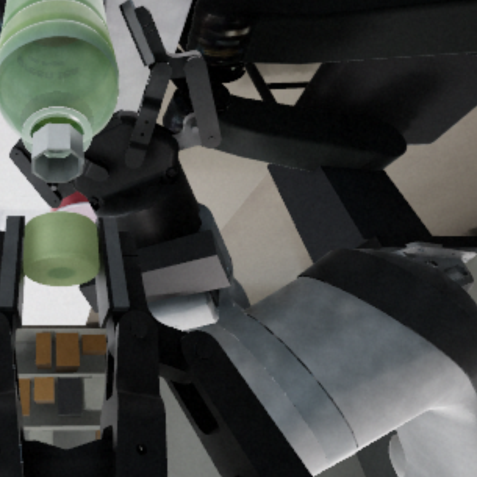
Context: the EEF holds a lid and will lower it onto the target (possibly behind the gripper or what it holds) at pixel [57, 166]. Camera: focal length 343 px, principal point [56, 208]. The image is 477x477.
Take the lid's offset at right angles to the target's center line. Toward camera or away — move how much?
6.7 mm toward the camera.

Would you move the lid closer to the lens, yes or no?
Yes

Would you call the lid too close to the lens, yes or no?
No
